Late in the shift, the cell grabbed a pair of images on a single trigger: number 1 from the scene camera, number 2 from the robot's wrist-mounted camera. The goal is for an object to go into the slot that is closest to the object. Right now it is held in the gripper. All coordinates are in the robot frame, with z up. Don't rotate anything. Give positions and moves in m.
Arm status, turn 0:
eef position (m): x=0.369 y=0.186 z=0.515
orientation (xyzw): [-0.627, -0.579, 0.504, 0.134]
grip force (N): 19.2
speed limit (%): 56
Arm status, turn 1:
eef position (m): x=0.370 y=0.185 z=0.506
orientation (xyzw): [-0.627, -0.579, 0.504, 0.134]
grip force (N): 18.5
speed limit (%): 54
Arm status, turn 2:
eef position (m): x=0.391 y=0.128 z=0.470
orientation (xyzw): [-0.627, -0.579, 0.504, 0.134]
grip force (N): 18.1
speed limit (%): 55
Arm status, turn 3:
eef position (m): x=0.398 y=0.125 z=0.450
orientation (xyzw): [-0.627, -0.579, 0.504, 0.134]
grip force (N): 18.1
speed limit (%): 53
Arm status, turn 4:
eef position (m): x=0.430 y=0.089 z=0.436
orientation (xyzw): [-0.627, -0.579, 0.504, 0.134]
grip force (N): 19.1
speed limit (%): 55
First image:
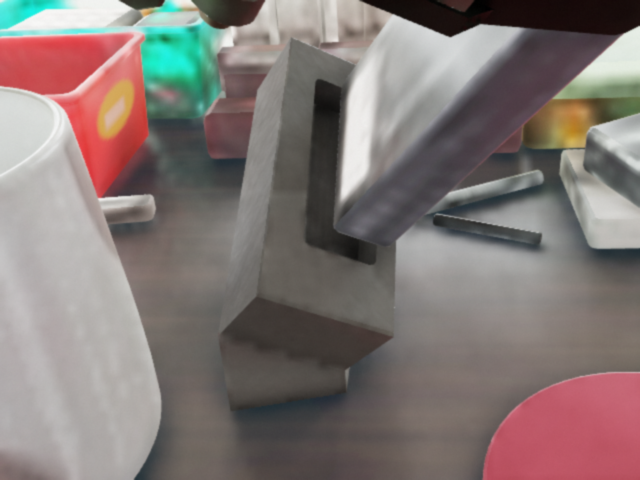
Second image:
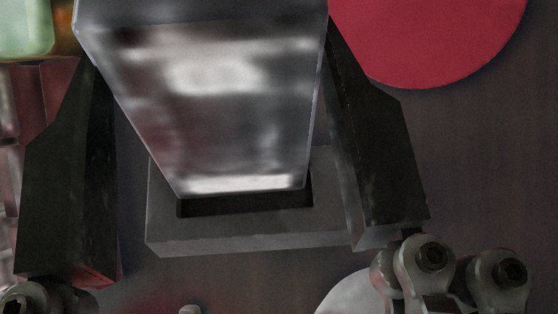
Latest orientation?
[-0.627, -0.579, 0.504, 0.134]

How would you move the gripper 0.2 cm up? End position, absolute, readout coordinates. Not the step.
x=0.430 y=0.089 z=0.438
